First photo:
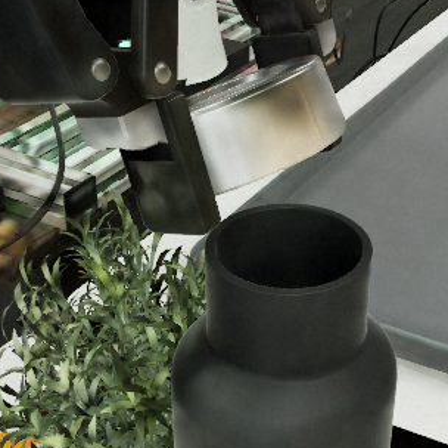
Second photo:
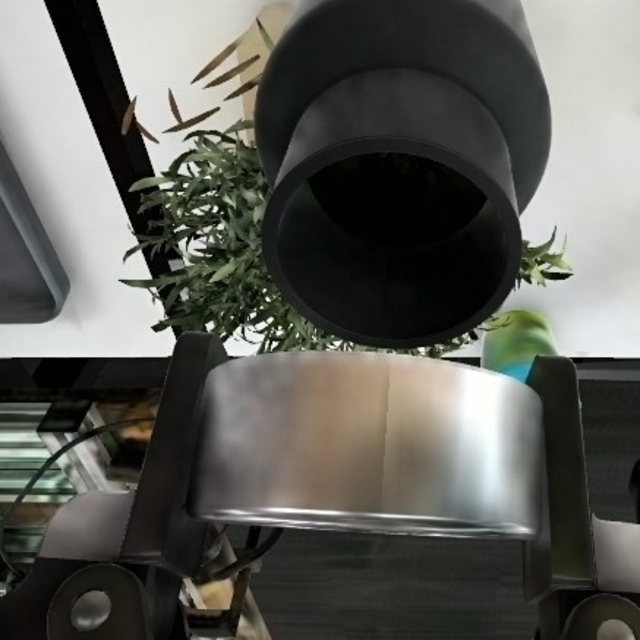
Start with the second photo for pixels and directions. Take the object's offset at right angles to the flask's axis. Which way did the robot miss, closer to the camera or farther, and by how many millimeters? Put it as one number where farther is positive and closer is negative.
+13.1 mm

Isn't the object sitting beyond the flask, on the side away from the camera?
Yes

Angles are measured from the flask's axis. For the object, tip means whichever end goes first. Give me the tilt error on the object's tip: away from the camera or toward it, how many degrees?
Toward the camera, 29°

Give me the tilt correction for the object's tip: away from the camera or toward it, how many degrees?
Away from the camera, 29°
